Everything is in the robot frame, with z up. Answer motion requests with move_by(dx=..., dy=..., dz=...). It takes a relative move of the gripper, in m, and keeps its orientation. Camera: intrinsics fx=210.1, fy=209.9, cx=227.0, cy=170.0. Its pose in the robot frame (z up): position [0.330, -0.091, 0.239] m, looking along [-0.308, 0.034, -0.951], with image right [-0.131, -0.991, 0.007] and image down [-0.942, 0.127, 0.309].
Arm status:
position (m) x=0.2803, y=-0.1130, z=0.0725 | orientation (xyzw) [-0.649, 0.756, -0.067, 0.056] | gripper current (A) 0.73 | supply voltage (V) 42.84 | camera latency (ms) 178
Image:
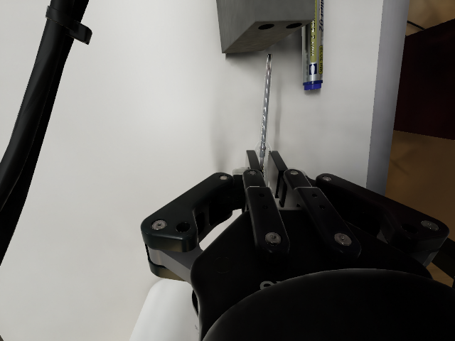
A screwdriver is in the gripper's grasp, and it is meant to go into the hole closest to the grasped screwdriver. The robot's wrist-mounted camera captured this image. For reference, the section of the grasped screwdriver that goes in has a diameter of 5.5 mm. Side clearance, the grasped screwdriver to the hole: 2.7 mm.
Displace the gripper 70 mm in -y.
move_by(dx=0.0000, dy=-0.0700, dz=0.0000)
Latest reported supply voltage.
42.84 V
